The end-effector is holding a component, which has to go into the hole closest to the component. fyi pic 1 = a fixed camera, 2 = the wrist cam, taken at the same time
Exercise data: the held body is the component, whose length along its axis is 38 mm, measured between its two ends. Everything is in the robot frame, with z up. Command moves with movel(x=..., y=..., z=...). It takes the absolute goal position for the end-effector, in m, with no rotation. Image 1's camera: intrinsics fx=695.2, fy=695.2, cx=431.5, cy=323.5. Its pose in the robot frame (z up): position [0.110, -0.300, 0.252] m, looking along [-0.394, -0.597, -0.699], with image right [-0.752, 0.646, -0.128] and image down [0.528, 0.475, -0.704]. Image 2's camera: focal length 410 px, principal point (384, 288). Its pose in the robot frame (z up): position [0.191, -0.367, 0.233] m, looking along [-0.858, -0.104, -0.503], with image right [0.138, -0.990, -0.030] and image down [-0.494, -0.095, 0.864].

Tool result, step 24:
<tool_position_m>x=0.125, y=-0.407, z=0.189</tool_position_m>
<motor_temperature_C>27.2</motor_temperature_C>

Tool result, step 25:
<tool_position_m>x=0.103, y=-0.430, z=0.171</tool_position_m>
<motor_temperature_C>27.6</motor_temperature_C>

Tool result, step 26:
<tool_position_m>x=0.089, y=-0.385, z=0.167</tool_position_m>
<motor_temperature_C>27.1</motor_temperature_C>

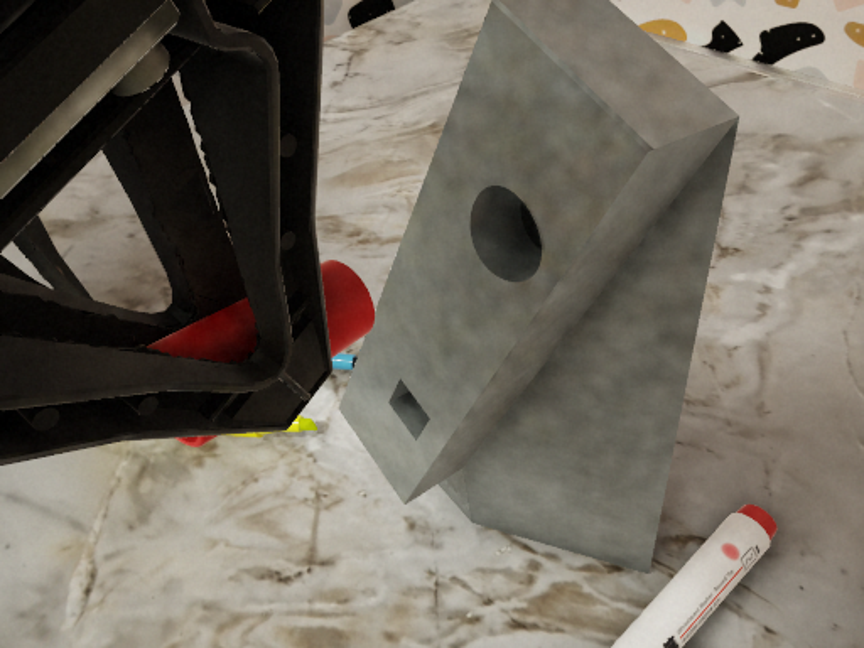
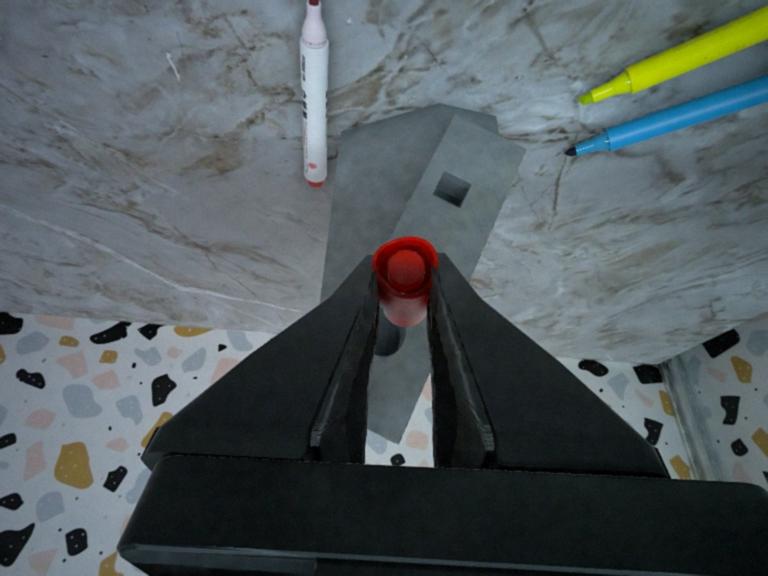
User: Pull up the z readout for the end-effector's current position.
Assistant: 0.167
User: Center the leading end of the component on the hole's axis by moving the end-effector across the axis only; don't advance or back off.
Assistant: movel(x=0.089, y=-0.382, z=0.169)
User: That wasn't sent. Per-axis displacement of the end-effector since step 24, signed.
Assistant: x=-0.036, y=0.022, z=-0.022
